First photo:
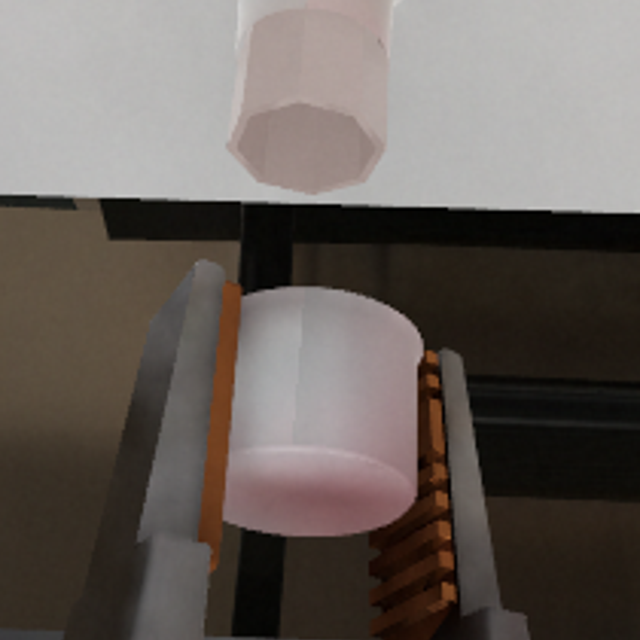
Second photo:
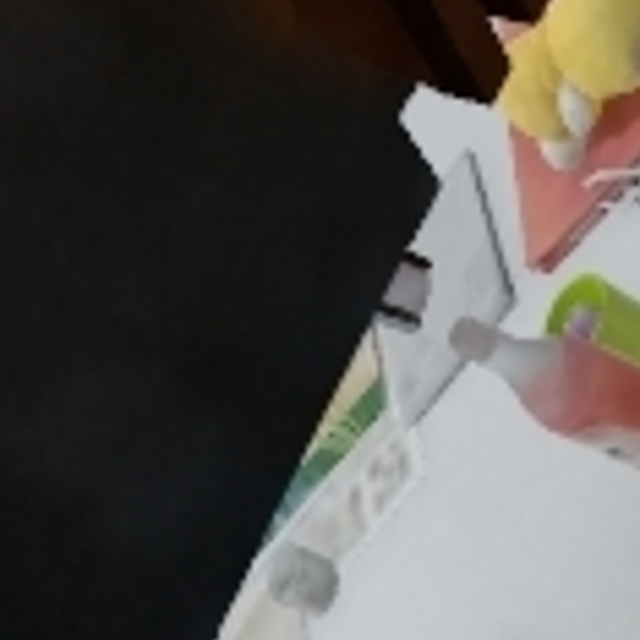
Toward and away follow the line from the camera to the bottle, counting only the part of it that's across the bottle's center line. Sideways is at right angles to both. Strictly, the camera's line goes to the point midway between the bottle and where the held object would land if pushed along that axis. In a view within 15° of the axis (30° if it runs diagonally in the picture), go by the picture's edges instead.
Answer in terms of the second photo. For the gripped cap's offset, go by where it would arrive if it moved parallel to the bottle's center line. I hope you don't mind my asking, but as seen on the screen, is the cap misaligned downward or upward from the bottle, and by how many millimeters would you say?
Upward, 7.4 mm
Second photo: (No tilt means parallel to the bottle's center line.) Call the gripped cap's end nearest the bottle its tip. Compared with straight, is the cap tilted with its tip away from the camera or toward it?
It's tilted with its tip toward the camera.
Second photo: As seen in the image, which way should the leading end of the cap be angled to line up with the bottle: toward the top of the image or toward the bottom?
bottom
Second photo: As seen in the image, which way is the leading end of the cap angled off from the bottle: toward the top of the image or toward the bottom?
top
